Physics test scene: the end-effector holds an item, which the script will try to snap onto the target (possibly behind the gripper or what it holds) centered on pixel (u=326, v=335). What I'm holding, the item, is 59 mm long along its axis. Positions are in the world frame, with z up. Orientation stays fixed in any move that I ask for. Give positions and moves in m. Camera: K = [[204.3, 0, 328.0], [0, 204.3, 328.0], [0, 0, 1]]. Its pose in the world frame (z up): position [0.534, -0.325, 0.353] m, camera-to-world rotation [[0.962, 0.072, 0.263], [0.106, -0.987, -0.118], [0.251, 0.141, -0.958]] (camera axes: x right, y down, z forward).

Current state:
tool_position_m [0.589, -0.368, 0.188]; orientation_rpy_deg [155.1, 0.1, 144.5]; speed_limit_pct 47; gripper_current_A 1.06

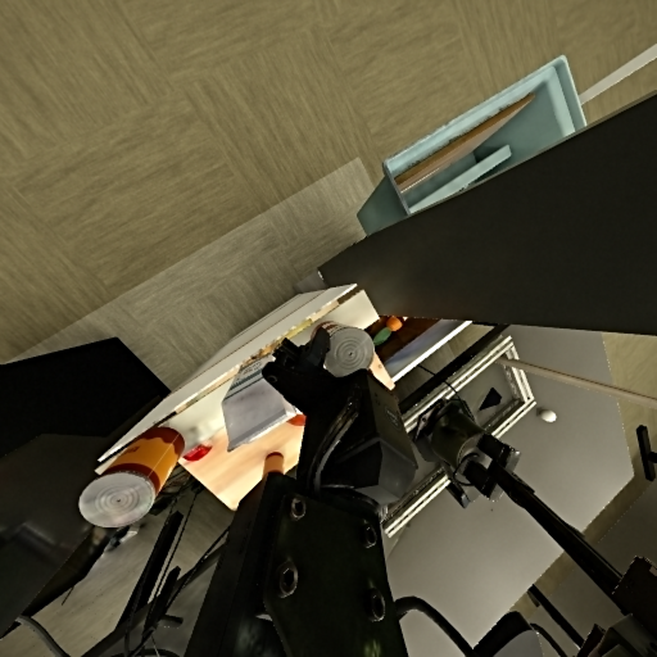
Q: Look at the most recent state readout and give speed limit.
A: 47%

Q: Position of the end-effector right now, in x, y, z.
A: [0.589, -0.368, 0.188]
